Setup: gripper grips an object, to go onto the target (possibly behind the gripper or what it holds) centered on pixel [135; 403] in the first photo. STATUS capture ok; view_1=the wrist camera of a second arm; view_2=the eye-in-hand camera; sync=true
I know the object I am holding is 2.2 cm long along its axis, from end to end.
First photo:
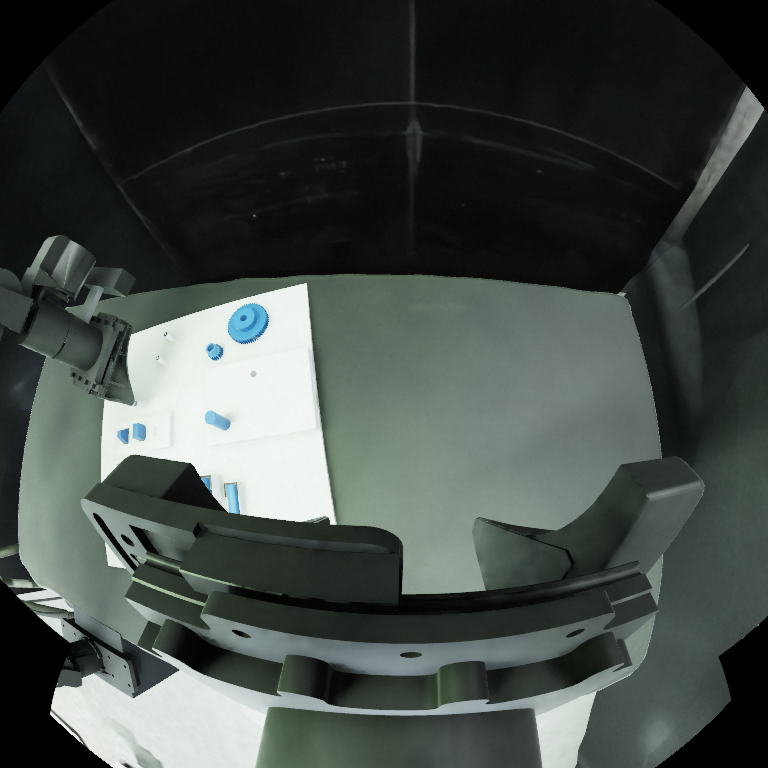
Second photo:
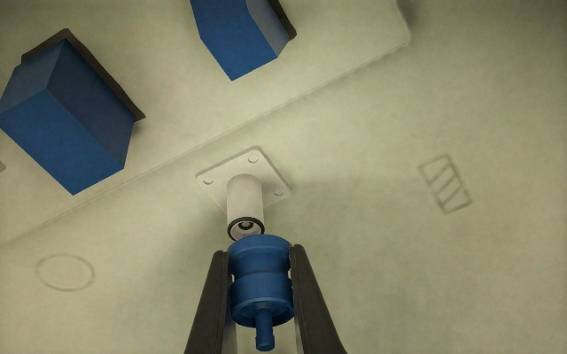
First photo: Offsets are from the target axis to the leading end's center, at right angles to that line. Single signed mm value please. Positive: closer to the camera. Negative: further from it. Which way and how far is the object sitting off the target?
-2.8
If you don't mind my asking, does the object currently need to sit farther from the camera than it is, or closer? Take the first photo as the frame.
closer
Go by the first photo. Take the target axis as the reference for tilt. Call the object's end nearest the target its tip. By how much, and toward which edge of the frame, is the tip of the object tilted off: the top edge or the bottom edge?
11° toward the bottom edge
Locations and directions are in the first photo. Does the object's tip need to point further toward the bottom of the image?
No
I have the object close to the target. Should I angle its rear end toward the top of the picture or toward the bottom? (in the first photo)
Bottom
